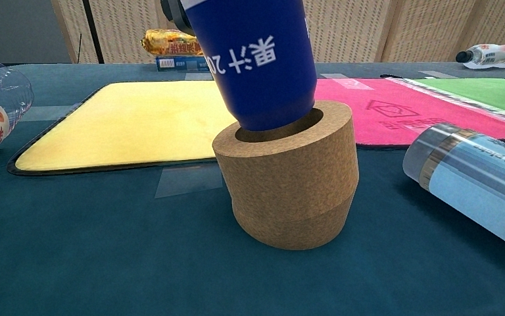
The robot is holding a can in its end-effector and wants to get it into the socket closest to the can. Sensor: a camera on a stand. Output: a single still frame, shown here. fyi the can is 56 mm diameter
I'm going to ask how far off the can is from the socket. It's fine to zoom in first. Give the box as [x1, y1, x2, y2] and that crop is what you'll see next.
[180, 0, 410, 230]
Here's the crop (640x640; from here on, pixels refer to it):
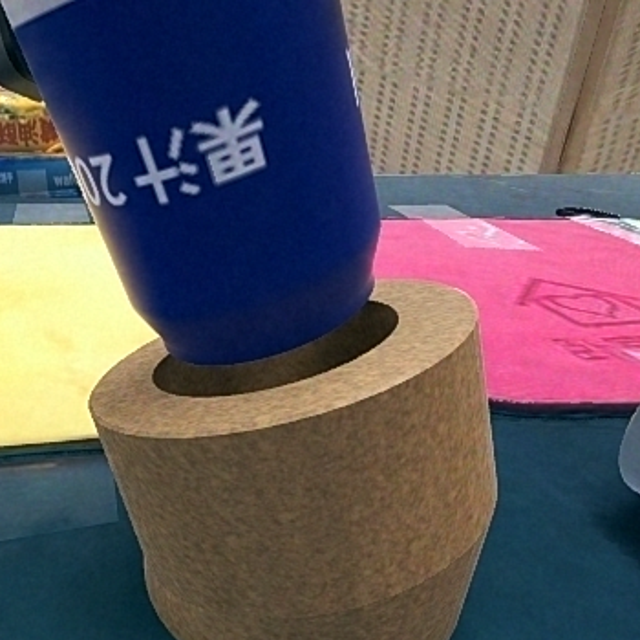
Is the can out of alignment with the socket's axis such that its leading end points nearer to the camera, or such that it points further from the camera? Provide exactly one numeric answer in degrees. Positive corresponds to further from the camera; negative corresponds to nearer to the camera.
9
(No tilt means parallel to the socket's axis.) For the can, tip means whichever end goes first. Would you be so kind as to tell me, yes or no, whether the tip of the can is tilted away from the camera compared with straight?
Yes
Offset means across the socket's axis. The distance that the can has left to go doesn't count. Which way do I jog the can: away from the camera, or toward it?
toward
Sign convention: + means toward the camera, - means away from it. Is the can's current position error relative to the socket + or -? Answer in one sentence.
The error is -.
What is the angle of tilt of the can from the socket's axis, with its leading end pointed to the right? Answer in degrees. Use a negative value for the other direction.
3
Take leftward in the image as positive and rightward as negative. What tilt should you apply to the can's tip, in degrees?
3°
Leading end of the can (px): (265, 305)
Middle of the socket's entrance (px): (270, 342)
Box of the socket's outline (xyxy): [152, 298, 397, 397]
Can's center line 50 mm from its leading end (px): (192, 66)
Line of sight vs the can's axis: 66°
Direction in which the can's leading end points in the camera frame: [0.32, 0.78, 0.54]
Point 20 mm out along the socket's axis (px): (249, 255)
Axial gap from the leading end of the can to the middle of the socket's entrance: 8 mm
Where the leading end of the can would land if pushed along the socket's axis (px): (273, 338)
